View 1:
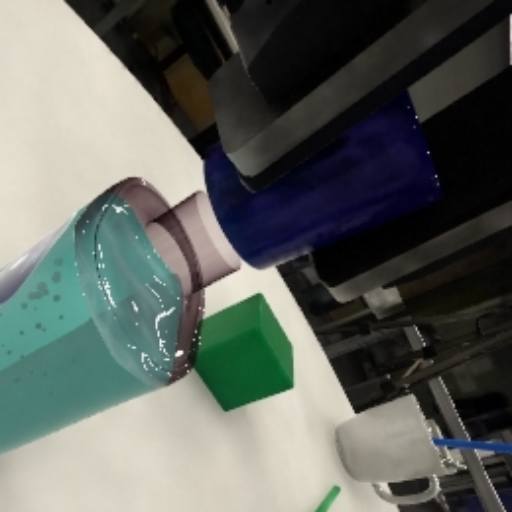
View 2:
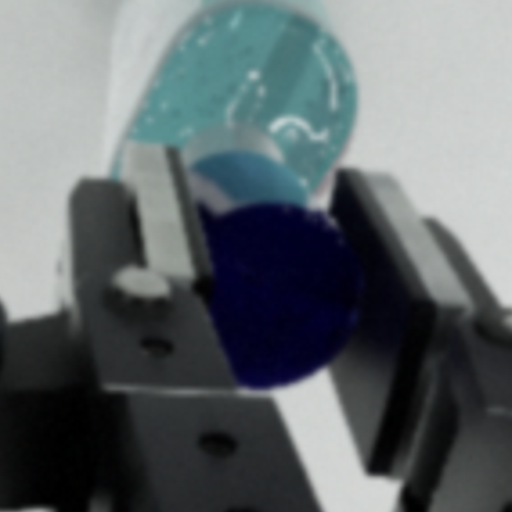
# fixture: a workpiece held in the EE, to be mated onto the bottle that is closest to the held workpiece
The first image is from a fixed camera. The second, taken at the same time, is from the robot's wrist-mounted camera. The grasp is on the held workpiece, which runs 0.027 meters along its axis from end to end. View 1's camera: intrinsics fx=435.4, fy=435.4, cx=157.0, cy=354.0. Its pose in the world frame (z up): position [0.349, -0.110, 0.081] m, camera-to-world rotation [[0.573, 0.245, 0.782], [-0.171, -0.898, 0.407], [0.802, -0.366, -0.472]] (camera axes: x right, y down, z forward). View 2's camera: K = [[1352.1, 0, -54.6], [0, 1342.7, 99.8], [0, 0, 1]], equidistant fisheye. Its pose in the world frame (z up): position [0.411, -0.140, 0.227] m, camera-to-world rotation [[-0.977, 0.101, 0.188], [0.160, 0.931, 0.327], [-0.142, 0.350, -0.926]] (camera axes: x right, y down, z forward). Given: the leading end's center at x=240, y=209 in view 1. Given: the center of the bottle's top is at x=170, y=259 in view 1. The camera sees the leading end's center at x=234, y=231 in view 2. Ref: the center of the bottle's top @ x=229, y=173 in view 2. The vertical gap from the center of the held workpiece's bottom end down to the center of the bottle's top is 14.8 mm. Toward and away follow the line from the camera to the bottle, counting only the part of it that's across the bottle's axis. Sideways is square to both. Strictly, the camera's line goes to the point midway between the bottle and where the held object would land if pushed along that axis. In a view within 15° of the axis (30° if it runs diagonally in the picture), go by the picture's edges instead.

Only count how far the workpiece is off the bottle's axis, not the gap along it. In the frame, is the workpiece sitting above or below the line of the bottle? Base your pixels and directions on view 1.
Above
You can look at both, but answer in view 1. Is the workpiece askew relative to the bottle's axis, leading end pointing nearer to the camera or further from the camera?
further
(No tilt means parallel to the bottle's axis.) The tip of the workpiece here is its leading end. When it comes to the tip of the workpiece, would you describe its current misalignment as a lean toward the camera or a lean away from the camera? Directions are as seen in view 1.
Away
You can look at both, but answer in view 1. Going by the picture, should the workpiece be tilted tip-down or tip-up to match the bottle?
tip-down
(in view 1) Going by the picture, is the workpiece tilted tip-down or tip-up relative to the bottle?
tip-up
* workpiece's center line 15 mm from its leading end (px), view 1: x=328, y=162
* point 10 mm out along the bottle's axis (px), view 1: x=217, y=231
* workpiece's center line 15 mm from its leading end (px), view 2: x=251, y=267
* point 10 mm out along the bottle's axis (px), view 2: x=233, y=202
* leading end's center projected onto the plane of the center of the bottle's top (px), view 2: x=229, y=185
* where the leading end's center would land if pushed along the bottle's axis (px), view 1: x=168, y=251
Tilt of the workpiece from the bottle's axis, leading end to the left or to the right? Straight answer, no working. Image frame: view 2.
left
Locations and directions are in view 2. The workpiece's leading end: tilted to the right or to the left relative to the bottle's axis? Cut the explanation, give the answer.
left
